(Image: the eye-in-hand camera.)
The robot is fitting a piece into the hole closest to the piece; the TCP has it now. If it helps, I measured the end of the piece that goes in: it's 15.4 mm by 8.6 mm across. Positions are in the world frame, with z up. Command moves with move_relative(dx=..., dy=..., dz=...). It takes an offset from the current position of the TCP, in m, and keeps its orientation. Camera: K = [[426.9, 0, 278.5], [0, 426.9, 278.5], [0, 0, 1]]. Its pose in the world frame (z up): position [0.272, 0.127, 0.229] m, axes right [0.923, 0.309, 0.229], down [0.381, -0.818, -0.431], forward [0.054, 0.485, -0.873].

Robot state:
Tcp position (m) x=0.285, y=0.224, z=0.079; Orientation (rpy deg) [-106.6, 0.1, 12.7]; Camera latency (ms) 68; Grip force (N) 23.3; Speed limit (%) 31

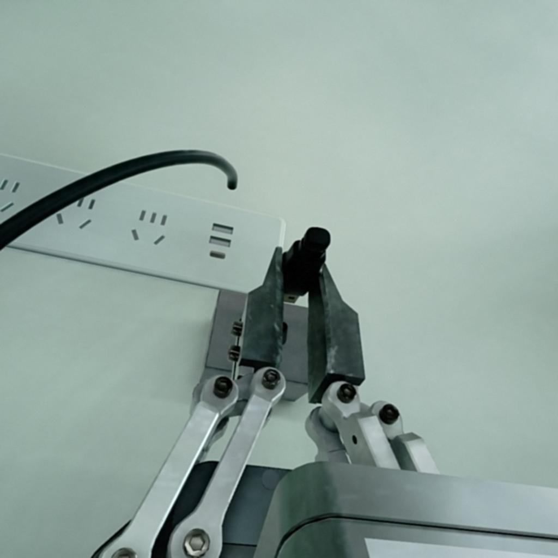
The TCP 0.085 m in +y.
move_relative(dx=0.000, dy=0.085, dz=0.000)
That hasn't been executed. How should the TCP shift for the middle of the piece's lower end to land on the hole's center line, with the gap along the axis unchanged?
move_relative(dx=0.001, dy=-0.010, dz=0.000)
